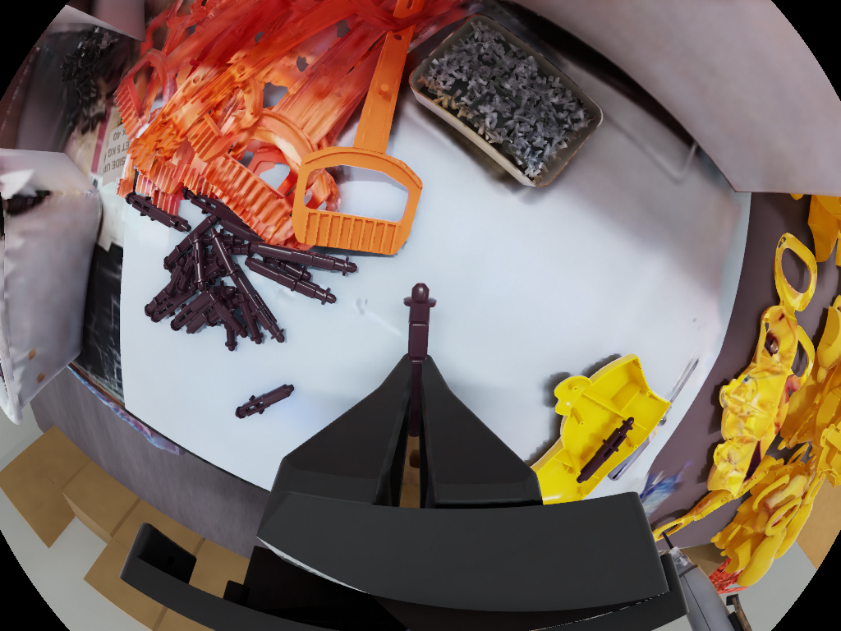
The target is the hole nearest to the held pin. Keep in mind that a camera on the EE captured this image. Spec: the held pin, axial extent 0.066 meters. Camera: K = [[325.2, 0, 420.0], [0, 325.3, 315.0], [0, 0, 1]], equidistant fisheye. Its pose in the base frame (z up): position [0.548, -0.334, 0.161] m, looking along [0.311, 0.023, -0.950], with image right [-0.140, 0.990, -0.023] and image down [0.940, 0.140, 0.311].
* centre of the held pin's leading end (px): [414, 433]
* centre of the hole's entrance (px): [420, 458]
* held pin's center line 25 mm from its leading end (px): [416, 385]
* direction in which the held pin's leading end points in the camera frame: [-0.04, 0.94, 0.33]
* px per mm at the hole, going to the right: 2.2
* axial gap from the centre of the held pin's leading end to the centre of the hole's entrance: 0.015 m
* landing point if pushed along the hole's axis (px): [410, 457]
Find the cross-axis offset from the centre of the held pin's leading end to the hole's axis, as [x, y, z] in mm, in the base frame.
[0.0, 4.7, -0.1]
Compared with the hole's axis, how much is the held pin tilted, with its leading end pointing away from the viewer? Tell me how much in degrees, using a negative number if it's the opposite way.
1
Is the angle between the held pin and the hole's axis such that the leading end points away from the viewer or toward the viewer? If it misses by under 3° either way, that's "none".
none
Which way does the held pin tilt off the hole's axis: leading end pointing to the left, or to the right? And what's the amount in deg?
6° right
